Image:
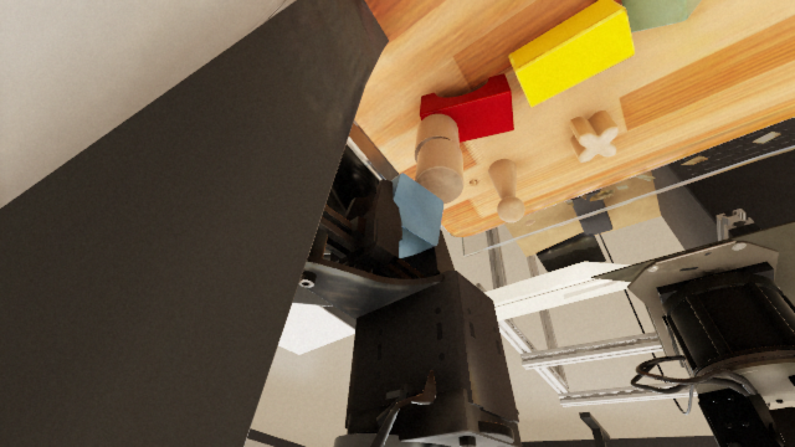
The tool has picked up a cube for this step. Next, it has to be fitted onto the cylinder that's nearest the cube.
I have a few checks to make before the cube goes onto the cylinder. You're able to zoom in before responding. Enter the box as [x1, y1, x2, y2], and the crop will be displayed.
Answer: [330, 120, 500, 290]
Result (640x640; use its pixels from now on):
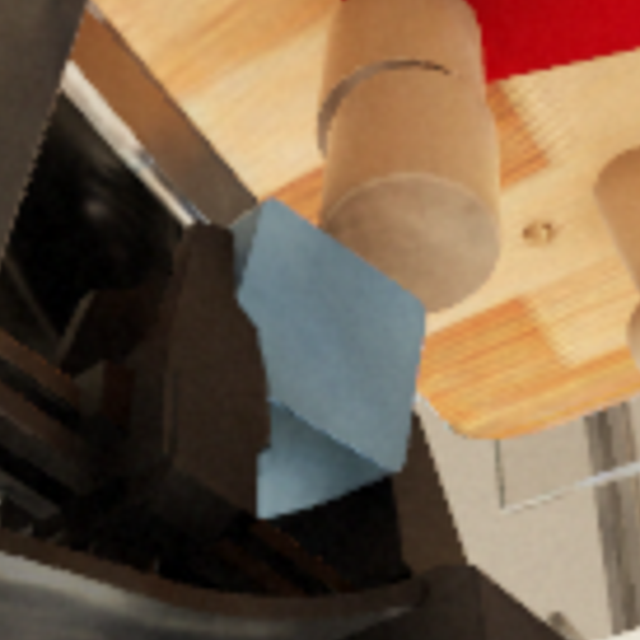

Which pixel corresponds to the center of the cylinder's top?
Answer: (408, 252)

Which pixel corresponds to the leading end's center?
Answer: (285, 291)

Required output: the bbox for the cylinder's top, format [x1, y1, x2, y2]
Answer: [316, 176, 500, 320]

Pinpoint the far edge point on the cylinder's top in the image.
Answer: (400, 320)

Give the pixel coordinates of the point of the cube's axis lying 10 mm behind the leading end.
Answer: (271, 346)

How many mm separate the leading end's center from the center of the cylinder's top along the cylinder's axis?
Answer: 15.6 mm

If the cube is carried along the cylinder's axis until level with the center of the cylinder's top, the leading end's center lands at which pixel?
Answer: (293, 225)

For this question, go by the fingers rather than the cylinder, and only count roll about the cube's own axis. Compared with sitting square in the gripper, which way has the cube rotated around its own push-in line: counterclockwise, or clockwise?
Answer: It has rotated counterclockwise, by 10 degrees.

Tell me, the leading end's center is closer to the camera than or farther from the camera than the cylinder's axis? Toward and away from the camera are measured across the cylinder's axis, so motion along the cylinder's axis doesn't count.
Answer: closer

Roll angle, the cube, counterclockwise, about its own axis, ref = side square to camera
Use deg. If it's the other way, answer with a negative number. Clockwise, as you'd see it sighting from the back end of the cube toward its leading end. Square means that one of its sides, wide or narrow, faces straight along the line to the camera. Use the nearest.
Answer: -30

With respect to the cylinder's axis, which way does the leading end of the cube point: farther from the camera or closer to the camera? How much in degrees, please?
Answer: 11 degrees closer

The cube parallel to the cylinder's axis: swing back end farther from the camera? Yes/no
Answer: no

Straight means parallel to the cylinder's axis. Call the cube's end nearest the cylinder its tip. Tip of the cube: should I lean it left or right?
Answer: Left.

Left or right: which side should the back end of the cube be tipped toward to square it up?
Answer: Right
